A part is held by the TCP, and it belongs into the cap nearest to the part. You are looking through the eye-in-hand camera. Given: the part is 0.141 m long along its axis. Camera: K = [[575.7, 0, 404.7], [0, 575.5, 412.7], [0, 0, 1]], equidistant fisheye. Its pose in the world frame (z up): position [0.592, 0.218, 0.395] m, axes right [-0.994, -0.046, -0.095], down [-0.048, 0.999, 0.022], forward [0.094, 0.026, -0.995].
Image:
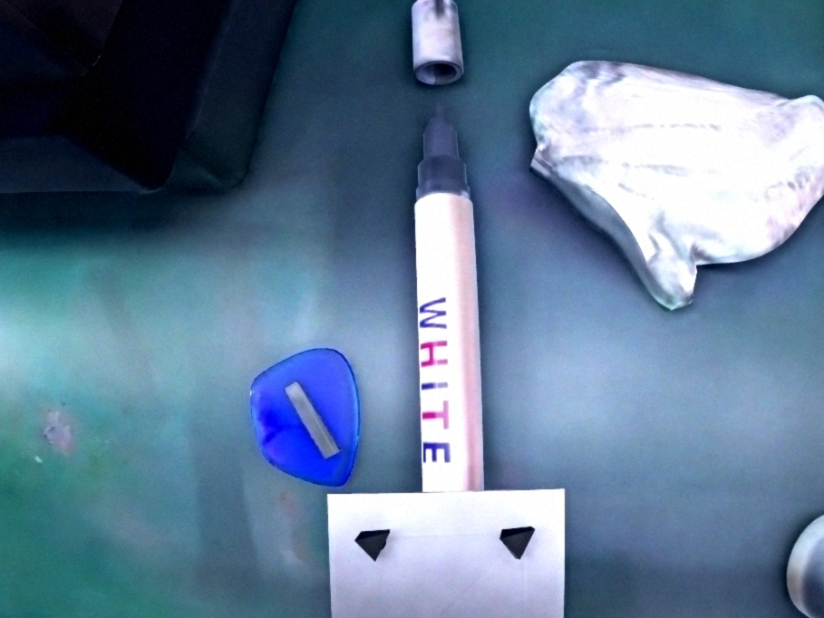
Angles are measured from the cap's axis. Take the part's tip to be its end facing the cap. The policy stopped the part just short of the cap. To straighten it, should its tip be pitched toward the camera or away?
Its tip should be pitched toward the camera.
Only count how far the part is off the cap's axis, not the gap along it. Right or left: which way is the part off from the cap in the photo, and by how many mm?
Left, 0.6 mm
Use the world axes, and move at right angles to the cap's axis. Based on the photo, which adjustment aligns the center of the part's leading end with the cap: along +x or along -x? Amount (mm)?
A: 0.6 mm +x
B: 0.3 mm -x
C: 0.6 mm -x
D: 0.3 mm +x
C
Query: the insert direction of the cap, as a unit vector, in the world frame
[0.07, -1.00, 0.00]
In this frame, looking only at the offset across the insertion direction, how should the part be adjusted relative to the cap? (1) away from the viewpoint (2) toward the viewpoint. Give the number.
1
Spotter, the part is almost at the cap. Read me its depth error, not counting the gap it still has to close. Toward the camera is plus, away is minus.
+1.9 mm
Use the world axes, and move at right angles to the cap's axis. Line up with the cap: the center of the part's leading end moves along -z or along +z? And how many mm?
-z, 1.9 mm
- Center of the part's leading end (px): (438, 102)
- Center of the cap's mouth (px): (438, 72)
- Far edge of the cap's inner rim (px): (439, 82)
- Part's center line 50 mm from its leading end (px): (445, 256)
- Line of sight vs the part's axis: 57 degrees
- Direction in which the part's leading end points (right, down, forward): [-0.03, -1.00, 0.03]
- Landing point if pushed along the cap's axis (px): (436, 69)
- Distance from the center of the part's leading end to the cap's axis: 2.0 mm
